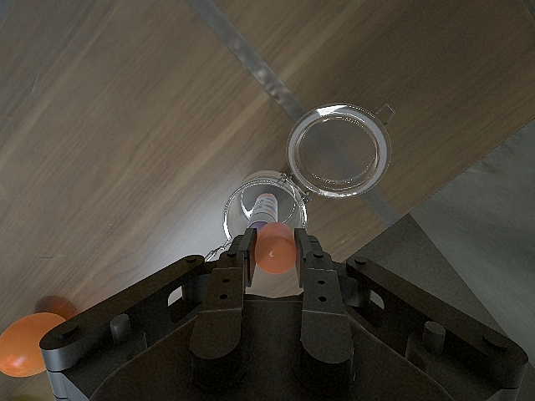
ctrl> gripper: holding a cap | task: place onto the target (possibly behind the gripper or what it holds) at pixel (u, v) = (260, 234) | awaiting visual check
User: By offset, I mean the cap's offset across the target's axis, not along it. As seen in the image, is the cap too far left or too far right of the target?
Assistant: Too far right
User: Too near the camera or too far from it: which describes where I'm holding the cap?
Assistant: Too near the camera.
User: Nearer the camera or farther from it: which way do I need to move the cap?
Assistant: Farther from it.
